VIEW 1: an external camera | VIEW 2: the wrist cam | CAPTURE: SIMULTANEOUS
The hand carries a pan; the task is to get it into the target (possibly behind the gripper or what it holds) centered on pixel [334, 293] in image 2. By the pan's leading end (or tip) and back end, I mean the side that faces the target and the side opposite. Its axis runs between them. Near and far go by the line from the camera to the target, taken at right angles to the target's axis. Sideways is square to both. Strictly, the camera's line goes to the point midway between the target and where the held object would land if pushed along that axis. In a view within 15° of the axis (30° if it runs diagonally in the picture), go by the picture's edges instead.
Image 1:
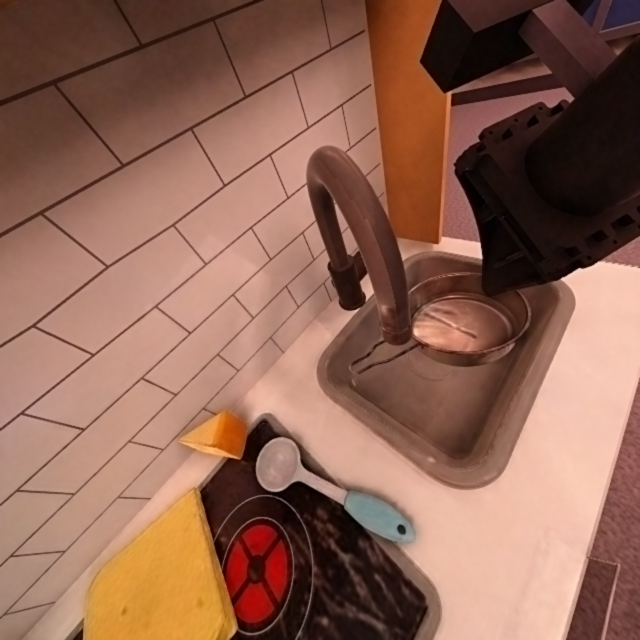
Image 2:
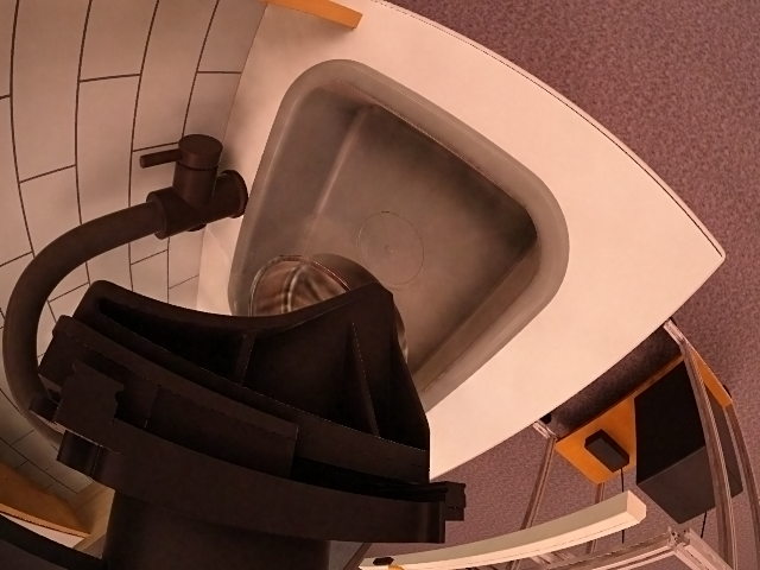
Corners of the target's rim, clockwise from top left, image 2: (305, 58), (575, 244), (361, 447), (228, 315)
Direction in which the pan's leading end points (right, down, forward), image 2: [0.55, -0.28, 0.78]
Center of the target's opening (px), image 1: (435, 330)
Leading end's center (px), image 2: (342, 329)

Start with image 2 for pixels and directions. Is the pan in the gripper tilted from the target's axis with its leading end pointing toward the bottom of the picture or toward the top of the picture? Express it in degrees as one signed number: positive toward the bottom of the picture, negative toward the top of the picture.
5

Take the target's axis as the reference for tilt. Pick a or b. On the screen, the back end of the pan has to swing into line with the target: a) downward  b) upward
a
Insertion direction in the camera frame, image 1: [0.31, 0.61, 0.73]
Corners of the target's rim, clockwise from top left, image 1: (416, 250), (571, 281), (473, 490), (313, 373)
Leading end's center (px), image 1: (456, 328)
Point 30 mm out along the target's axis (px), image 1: (436, 312)
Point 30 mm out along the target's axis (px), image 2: (301, 314)
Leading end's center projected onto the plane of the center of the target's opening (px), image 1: (455, 338)
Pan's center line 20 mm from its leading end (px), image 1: (457, 314)

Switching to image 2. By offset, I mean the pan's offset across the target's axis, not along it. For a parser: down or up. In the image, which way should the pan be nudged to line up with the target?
up

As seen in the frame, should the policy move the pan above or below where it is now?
Above

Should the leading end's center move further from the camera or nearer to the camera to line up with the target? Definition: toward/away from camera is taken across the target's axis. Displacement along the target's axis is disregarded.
Further

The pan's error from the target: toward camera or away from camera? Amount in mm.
Toward camera, 5.9 mm.
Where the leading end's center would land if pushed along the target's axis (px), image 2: (358, 316)

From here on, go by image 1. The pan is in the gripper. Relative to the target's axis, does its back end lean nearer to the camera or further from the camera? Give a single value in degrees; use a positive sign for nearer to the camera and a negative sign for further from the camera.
-4
